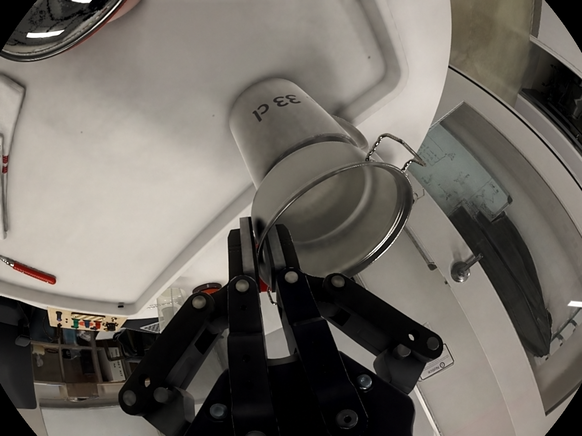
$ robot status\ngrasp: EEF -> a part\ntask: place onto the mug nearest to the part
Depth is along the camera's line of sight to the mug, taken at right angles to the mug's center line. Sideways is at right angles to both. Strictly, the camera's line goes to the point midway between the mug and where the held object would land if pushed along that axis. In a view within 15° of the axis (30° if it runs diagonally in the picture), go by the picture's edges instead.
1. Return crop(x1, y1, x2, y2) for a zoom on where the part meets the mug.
crop(210, 60, 410, 260)
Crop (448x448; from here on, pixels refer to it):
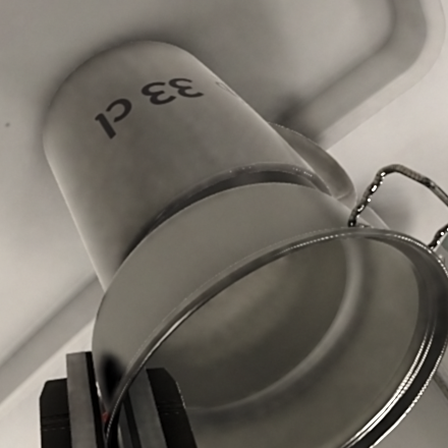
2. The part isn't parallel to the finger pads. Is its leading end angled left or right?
left
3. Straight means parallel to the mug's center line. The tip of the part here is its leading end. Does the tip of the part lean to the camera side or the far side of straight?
It leans to the far side, by 12°.
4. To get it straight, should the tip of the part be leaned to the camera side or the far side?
Lean it 12° to the camera side.
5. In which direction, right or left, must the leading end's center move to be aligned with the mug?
right
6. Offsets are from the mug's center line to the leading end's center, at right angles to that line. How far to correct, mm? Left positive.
-6.6 mm
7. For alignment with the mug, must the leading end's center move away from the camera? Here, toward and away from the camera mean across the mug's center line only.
yes
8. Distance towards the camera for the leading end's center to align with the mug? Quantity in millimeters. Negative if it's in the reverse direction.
-5.2
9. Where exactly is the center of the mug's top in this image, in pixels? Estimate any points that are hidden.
[232, 269]
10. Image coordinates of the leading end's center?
[236, 316]
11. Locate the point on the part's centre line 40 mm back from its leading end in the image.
[304, 413]
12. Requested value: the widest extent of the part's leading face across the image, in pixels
285 px
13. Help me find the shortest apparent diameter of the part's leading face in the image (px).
201 px
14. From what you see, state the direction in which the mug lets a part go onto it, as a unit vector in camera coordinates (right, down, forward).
[-0.39, -0.77, 0.51]
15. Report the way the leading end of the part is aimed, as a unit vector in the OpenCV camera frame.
[-0.35, -0.65, 0.68]
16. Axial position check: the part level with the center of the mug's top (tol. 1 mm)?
no
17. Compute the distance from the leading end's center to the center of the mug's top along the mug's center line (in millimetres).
19.2 mm
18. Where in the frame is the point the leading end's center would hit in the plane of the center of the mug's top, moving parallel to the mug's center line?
[209, 271]
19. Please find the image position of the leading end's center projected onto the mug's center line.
[260, 311]
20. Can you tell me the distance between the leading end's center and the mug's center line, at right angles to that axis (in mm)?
8.4 mm
